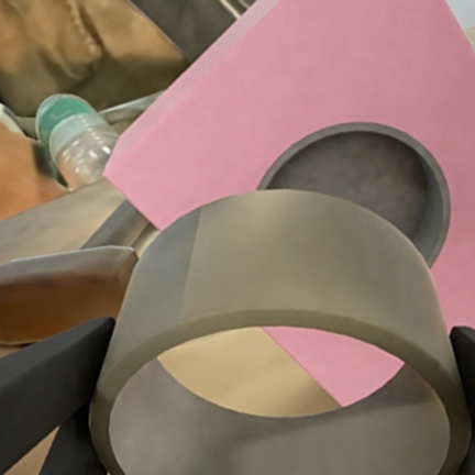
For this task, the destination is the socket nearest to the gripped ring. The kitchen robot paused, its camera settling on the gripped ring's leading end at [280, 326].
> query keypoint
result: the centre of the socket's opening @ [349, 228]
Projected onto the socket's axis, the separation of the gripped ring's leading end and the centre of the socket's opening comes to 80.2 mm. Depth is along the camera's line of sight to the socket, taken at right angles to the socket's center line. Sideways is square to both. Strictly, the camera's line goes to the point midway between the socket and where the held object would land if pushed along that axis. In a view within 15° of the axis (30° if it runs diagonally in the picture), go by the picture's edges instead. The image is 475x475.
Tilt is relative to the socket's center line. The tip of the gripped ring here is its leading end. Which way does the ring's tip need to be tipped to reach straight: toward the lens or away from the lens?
Away from the lens, by 7°.
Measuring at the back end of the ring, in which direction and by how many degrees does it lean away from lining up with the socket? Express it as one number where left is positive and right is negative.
+9°
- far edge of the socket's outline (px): [373, 304]
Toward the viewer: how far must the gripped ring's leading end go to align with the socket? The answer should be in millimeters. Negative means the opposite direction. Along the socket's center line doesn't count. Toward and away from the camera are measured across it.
-24.2
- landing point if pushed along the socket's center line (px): [254, 182]
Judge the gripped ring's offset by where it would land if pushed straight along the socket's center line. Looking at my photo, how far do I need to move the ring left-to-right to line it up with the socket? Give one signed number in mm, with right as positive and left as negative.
+22.1 mm
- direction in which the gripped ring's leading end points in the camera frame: [0.04, -0.69, 0.72]
